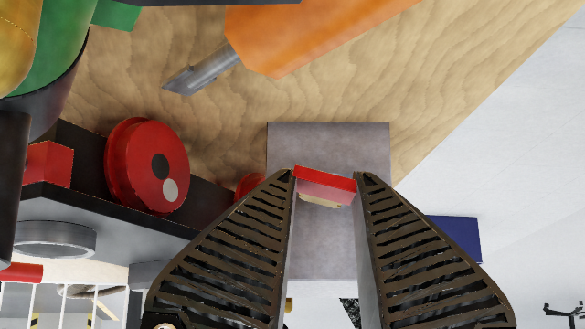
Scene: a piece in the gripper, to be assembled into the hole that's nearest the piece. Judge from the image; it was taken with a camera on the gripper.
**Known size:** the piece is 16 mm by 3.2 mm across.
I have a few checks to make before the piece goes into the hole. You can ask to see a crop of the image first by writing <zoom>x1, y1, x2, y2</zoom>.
<zoom>280, 150, 420, 290</zoom>
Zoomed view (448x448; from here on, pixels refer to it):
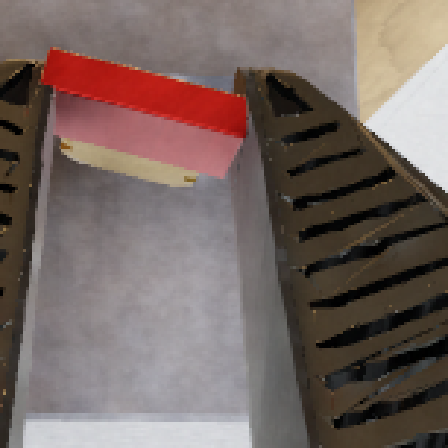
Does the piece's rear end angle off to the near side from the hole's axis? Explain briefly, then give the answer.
Leading end at (128, 161)
20 mm back along its center line: (141, 114)
If it were straight, that would be at (133, 91)
The difference has a component of 21.7 px to the near side
At about 12.14 px/mm, that's 21.7 / 12.14 = 1.8 mm
Its rear end leans asin(1.8 / 20) = 5° that way, so its leading end points to the far side
Answer: Yes
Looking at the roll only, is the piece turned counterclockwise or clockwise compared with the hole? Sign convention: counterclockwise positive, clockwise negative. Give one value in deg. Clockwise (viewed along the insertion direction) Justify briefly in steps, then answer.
Across its leading end, its midline runs from (68, 146) to (188, 177)
Matched to the hole, that would run from (66, 160) to (190, 162)
So it's rolled about 14° clockwise
Answer: -14
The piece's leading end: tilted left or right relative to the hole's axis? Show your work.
Leading end at (128, 161)
20 mm back along its center line: (141, 114)
If it were straight, that would be at (133, 91)
The difference has a component of 9.8 px right
At about 12.75 px/mm, that's 9.8 / 12.75 = 0.8 mm
Its rear end leans asin(0.8 / 20) = 2° that way, so its leading end points left
Answer: Left
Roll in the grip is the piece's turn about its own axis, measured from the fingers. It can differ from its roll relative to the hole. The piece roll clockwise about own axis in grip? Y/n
Yes
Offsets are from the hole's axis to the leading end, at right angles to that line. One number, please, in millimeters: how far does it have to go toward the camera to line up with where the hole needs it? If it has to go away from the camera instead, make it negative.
-8.8 mm
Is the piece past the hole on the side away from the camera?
No
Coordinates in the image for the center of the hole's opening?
(144, 100)
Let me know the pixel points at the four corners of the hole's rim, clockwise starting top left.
(48, 74), (240, 75), (241, 127), (48, 126)
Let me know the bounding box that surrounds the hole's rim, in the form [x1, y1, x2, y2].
[48, 74, 241, 127]
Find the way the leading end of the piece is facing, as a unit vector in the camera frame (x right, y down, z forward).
[-0.01, 0.24, 0.97]
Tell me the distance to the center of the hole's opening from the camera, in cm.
20.1 cm
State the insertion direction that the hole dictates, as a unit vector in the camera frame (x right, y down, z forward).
[0.02, 0.33, 0.94]
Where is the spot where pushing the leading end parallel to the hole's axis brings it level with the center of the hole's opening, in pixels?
(126, 191)
